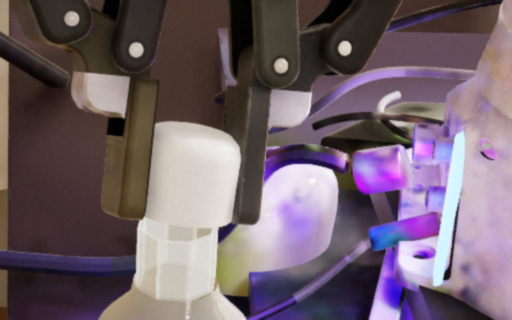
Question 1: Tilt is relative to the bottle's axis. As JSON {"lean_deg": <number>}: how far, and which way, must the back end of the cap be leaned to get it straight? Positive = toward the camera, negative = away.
{"lean_deg": 12}
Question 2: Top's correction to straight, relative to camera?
12° toward the camera.
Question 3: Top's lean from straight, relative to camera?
12° away from the camera.
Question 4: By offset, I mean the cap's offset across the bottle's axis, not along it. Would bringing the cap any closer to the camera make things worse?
Yes
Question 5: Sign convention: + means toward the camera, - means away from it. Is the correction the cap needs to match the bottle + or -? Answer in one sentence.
The correction is -.
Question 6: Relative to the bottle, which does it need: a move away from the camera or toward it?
away
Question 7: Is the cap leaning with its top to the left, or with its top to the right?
Top to the right
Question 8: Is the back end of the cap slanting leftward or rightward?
It slants rightward.
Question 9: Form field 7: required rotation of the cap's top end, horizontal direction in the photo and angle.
Left, 7°
